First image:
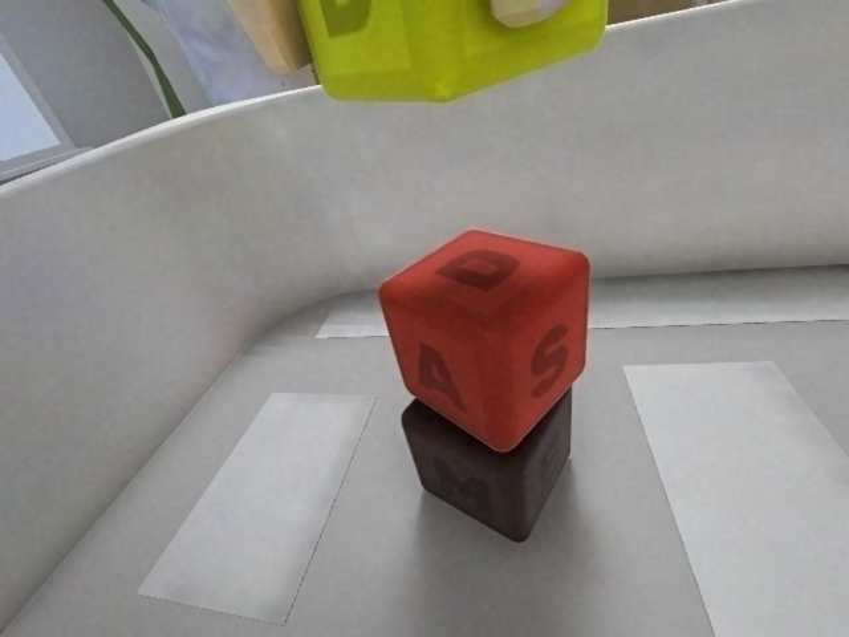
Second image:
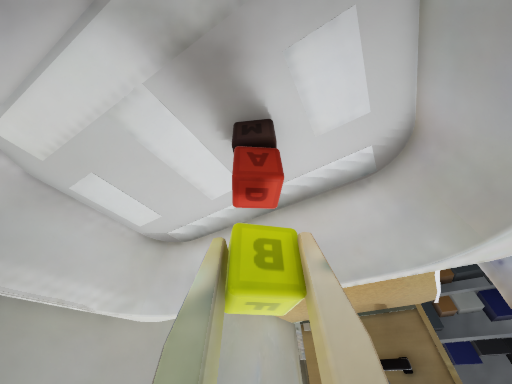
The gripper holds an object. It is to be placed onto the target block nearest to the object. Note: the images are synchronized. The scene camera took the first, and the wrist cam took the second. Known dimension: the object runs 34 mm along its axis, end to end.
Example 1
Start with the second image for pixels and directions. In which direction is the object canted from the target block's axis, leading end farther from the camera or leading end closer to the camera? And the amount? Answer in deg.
1.0 degrees farther

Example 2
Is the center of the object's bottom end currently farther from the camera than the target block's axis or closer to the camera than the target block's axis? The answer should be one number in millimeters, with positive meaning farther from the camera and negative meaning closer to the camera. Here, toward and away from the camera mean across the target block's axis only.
1

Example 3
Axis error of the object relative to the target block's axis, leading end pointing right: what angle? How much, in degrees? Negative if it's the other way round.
1.1

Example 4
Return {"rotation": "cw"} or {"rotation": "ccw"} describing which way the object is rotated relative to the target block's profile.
{"rotation": "cw"}

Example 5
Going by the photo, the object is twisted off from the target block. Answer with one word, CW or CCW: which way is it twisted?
CW

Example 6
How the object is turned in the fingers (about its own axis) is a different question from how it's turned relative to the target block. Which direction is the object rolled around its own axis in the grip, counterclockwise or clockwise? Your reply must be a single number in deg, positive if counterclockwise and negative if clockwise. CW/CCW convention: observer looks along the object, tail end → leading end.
-15.7

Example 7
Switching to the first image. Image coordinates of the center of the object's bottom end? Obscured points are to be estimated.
[456, 79]

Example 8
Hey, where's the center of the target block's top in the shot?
[478, 266]

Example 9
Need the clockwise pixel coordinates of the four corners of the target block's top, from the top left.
[374, 282], [471, 224], [590, 249], [490, 332]

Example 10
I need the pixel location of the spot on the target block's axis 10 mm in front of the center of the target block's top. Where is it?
[473, 222]

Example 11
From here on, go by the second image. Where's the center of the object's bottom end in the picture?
[259, 240]

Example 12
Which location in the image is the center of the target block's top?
[256, 194]

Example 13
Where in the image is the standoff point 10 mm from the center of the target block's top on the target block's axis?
[257, 205]

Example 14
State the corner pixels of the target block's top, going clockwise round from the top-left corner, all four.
[233, 176], [284, 178], [276, 209], [233, 208]

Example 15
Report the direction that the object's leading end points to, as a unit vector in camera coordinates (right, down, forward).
[-0.01, -0.72, 0.70]

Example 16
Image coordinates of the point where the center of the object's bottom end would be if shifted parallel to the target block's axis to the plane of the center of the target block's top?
[257, 195]

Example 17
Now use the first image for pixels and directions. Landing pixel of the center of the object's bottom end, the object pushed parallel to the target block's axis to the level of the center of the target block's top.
[479, 264]

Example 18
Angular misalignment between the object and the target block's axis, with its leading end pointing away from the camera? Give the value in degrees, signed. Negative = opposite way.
1.5

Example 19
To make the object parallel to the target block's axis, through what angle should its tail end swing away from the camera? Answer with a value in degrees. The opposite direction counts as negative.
1.5
